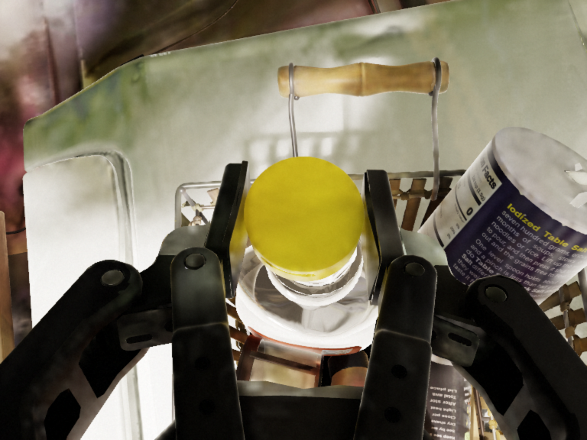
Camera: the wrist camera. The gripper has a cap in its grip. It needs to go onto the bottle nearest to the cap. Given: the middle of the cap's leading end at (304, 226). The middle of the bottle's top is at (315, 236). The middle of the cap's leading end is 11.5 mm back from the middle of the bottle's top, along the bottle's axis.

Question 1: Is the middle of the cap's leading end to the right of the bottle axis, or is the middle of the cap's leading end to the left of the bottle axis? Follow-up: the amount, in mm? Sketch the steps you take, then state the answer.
Lower end at (304, 226), bottle at (315, 236)
Gap along the axis ≈ 11.5 mm
Pushed straight on, it lands at (303, 235)
Its miss has a component of 12.0 px to the left
Scale that way ≈ 3.03 px/mm
Offset = 12.0 / 3.03 = 4.0 mm
So: 4.0 mm left
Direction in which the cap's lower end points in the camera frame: [0.02, 0.28, 0.96]
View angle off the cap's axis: 15°
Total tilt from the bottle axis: 1°
